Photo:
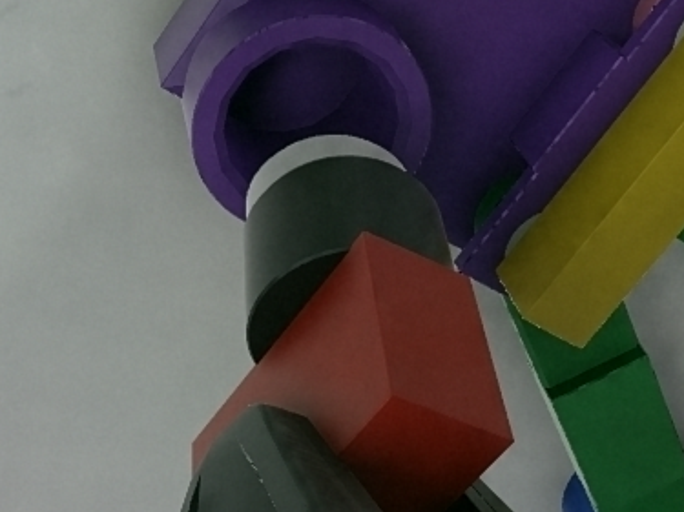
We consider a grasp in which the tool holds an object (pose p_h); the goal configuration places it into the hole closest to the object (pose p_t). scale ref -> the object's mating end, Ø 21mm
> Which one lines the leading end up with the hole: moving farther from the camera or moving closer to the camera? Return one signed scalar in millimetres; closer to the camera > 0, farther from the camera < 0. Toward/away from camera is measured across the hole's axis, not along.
0
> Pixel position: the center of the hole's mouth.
x=314, y=130
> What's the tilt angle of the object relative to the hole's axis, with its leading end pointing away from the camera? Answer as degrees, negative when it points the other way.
-6
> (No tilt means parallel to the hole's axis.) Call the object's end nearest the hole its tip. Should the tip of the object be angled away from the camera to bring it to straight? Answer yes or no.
yes
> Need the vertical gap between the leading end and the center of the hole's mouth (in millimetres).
16 mm
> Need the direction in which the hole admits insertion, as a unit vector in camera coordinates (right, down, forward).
[-0.21, -0.43, 0.88]
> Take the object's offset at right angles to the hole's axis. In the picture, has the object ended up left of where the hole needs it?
Yes
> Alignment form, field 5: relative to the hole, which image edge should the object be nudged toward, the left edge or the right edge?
Right edge
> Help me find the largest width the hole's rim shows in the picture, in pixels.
193 px
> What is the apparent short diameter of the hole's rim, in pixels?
168 px
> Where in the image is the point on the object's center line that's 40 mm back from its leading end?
x=363, y=441
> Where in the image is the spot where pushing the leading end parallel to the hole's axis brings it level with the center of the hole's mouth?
x=305, y=136
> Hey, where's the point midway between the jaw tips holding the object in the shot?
x=382, y=402
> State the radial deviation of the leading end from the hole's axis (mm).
2 mm
